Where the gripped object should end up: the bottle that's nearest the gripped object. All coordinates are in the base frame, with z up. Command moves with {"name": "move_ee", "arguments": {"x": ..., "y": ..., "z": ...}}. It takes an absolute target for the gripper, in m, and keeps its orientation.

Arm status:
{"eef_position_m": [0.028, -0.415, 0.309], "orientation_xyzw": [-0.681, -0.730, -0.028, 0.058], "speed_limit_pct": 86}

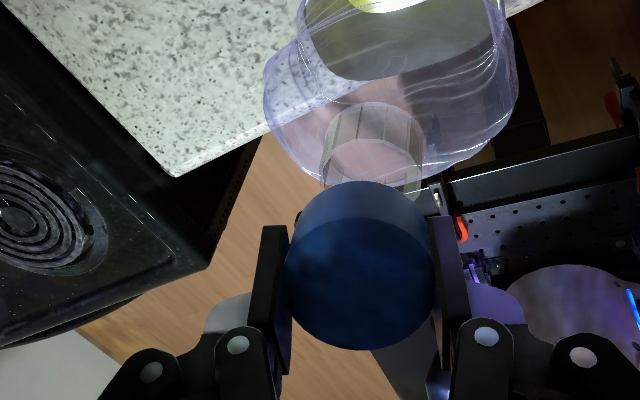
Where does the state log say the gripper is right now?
[0.028, -0.415, 0.309]
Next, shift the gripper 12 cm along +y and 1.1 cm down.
{"name": "move_ee", "arguments": {"x": 0.028, "y": -0.295, "z": 0.298}}
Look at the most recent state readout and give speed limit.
86%
